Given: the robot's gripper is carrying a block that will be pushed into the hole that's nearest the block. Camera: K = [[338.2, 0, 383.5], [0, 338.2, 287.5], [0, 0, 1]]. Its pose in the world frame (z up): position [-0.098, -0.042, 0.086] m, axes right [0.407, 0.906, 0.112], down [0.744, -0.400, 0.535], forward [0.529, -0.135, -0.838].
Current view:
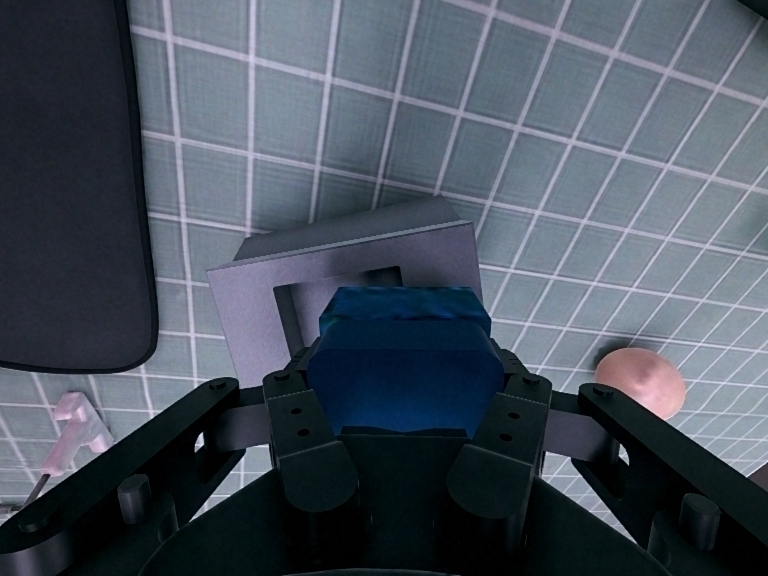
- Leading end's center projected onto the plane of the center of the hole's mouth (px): [403, 344]
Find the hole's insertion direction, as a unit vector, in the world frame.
[0.36, 0.00, -0.93]
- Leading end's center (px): [403, 347]
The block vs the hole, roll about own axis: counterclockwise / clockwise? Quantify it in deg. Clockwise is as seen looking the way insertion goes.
Clockwise, 9 degrees
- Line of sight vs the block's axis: 27 degrees
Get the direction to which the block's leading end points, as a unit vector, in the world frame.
[0.31, 0.04, -0.95]
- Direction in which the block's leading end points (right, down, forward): [0.06, -0.29, 0.95]
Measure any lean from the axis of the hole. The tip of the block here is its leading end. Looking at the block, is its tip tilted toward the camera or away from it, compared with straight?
toward
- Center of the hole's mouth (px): [348, 337]
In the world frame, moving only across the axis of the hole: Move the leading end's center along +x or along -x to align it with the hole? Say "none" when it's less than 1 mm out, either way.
-x
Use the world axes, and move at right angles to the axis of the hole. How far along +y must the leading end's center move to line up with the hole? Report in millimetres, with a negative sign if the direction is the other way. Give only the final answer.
-24.3
